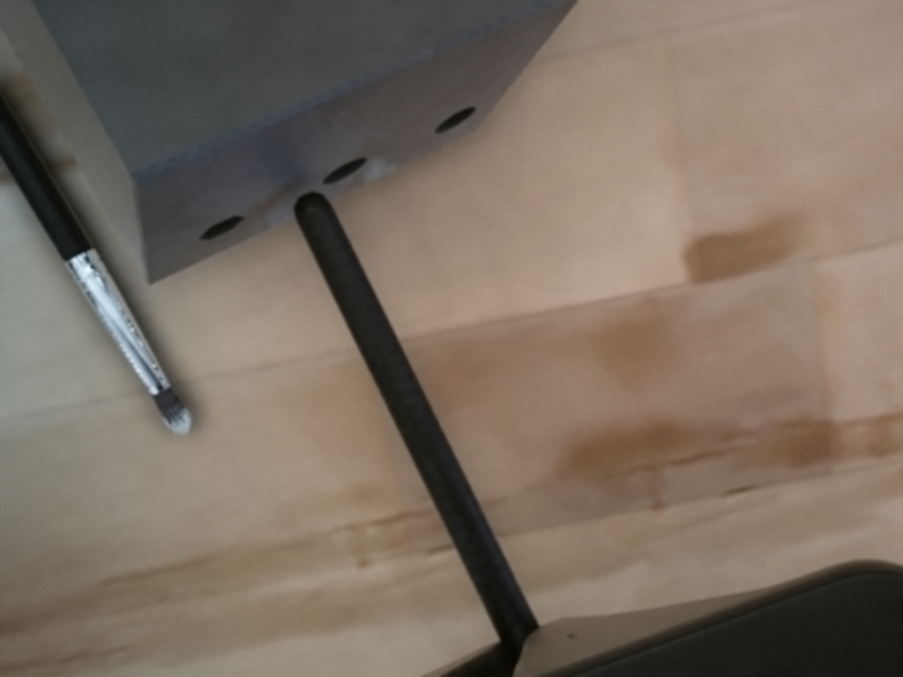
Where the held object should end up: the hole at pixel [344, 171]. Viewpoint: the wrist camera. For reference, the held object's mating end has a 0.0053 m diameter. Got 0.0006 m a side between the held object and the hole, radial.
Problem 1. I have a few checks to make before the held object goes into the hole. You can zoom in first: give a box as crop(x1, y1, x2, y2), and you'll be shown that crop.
crop(110, 70, 470, 430)
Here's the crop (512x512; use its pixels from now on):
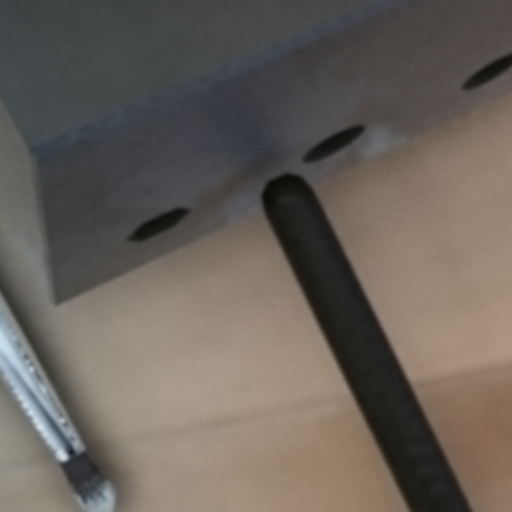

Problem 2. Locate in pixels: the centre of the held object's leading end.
(277, 177)

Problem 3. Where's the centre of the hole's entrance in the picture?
(333, 144)

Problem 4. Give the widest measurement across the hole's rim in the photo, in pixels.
71

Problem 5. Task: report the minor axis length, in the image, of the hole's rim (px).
17

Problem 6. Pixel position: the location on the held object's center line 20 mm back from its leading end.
(376, 379)

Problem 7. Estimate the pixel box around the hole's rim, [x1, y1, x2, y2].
[302, 125, 364, 163]

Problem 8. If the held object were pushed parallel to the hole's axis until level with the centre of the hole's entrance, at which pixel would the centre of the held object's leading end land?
(267, 160)

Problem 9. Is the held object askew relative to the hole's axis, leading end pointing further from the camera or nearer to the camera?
nearer

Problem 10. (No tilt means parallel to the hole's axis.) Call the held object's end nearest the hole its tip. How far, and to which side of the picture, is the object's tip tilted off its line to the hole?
4° to the right

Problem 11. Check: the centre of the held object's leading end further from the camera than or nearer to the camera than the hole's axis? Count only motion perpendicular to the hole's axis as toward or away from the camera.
nearer

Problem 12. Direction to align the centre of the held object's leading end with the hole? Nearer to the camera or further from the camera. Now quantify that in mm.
6 mm further

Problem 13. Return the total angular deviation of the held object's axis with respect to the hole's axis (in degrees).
15
